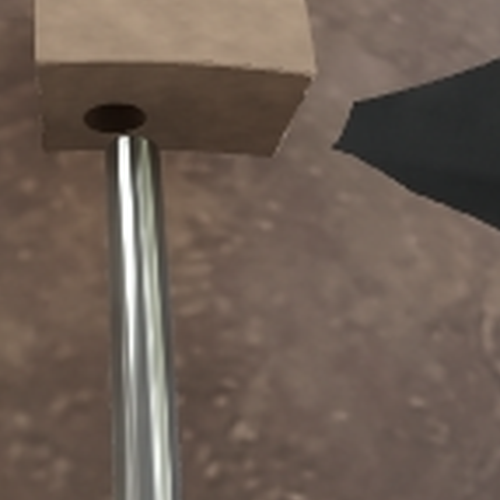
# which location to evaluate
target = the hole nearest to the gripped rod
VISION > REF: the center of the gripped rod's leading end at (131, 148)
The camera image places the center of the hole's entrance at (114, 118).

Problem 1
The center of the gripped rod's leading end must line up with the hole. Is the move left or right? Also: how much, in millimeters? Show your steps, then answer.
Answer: Leading end at (131, 148), hole at (114, 118)
Gap along the axis ≈ 7.1 mm
Pushed straight in, it lands at (129, 112)
Its miss has a component of 15.3 px right
Scale that way ≈ 7.3 px/mm
Offset = 15.3 / 7.3 = 2.1 mm
Answer: left, 2.1 mm
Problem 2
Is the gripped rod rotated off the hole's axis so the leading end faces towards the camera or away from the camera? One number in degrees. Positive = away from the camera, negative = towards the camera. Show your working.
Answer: If it were straight, the gripped rod would be seen about 57° from end-on
It's seen about 41° from end-on
Its rear end leans 57 - 41 = 16° towards the camera, so its leading end points away from the camera
Answer: 16
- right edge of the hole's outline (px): (146, 117)
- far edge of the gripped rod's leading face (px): (132, 164)
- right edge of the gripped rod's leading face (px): (159, 147)
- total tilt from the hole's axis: 15°
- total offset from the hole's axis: 2.6 mm
